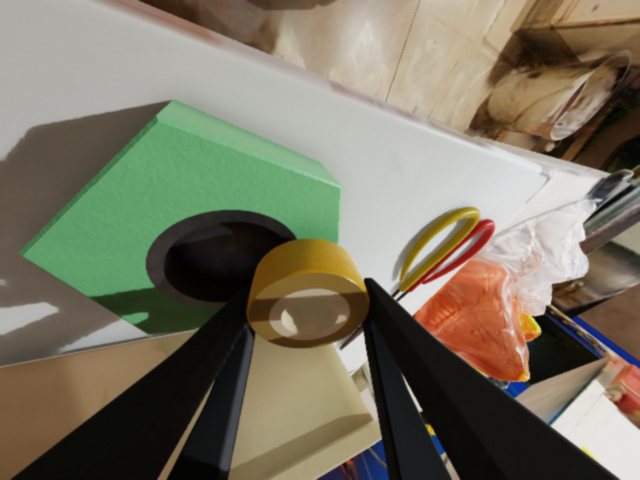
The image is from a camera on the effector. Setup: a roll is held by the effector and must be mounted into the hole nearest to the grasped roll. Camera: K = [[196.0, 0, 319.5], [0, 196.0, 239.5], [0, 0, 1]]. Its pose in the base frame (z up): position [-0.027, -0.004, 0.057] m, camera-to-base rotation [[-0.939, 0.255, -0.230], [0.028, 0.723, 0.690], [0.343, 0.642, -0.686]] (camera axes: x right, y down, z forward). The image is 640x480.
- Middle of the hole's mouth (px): [235, 268]
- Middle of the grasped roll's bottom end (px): [307, 279]
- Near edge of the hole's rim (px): [215, 223]
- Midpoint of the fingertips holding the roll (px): [309, 291]
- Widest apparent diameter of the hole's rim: 128 px
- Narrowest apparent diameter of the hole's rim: 80 px
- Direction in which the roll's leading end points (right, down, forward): [-0.11, -0.55, 0.83]
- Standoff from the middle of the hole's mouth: 8.7 mm
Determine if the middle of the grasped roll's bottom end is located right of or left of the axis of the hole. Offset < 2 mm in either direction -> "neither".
Right
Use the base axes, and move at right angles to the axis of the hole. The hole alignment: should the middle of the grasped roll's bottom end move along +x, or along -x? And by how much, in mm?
26.3 mm +x
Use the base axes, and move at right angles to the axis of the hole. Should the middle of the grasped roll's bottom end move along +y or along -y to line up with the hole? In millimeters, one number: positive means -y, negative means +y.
9.3
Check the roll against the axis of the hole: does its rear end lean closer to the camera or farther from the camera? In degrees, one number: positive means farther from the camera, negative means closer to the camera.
-10
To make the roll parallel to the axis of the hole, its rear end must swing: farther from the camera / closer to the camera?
Farther
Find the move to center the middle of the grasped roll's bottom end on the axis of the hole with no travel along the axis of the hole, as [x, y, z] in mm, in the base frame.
[26.3, -9.3, 0.0]
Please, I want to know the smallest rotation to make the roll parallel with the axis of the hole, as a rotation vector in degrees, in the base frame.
[-10, -13, 0]
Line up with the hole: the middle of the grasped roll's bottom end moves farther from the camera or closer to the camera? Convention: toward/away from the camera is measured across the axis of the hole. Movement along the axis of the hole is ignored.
Closer
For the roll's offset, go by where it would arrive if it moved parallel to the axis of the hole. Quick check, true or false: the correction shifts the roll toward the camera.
True
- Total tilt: 17 deg
